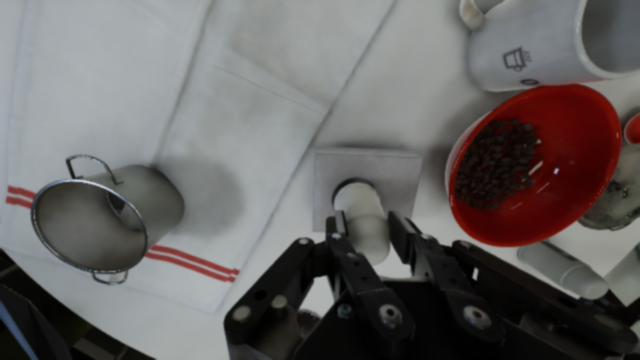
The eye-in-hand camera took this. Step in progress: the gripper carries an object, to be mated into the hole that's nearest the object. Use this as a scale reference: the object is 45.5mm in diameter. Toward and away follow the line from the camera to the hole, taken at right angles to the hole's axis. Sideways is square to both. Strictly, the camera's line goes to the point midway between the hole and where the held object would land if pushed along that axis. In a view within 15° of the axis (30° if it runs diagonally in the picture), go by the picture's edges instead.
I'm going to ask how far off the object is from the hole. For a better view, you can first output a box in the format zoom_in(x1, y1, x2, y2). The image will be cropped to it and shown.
zoom_in(320, 170, 430, 280)
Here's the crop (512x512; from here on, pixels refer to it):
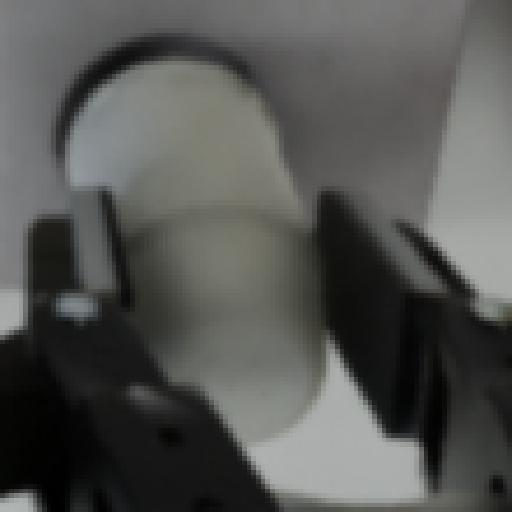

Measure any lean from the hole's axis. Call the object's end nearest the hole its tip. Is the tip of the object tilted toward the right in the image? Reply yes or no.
yes

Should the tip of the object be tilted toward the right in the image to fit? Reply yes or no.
no

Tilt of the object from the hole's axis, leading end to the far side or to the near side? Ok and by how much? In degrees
1° to the near side

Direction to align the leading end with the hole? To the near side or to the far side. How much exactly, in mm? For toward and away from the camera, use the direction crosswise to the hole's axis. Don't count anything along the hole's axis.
0.4 mm to the far side
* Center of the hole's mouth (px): (164, 139)
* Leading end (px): (171, 155)
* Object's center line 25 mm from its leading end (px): (190, 217)
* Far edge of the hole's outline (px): (206, 226)
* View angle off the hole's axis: 26°
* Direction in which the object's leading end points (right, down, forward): [0.02, -0.37, 0.93]
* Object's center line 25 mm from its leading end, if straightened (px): (197, 210)
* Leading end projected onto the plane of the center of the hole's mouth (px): (162, 138)
